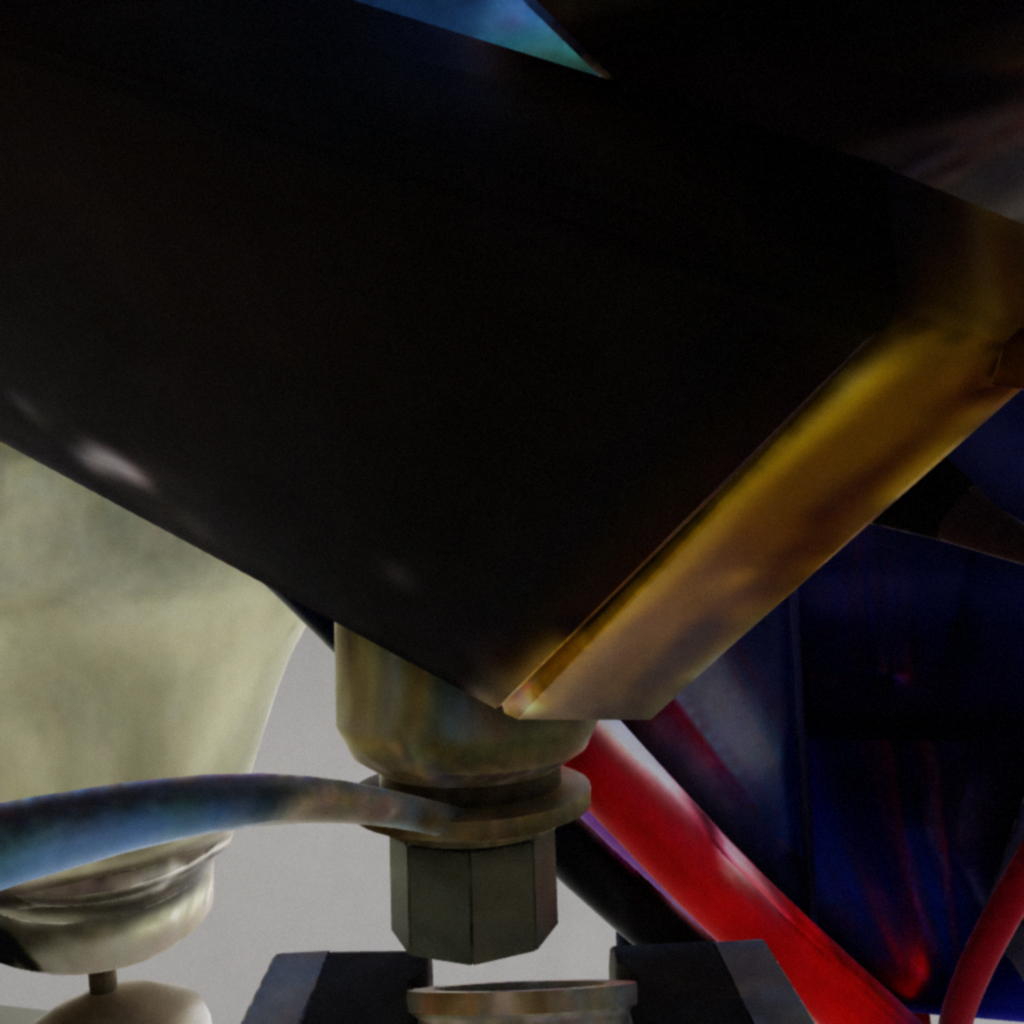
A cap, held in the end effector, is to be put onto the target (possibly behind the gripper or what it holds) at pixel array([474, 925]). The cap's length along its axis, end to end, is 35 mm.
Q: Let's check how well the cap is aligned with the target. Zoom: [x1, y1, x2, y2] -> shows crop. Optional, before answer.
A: [330, 644, 710, 1024]
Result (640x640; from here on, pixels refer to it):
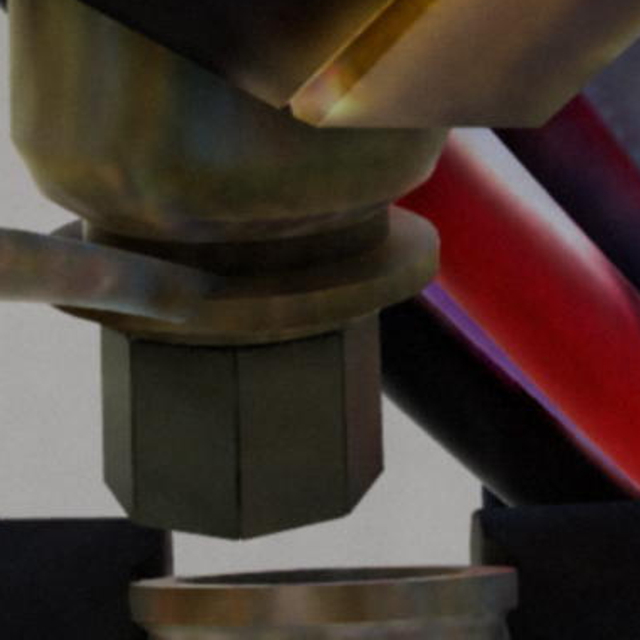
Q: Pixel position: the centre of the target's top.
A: (244, 474)
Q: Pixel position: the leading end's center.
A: (323, 575)
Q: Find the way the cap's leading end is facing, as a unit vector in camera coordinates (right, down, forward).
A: [-0.03, -0.89, 0.45]
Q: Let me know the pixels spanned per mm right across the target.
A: 20.3
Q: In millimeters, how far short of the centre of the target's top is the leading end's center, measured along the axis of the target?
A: 6.2 mm
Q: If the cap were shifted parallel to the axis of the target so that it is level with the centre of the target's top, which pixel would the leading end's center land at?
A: (319, 450)
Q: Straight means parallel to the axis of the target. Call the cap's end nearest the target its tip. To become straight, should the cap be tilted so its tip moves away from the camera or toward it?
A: It should be tilted so its tip moves toward the camera.
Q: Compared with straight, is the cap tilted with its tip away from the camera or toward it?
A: It's tilted with its tip away from the camera.
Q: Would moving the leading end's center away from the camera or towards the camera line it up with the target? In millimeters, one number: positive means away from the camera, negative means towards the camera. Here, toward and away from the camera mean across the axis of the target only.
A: -2.6
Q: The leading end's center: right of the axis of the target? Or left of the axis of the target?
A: Right
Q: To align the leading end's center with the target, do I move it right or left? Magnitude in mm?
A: 3.8 mm left
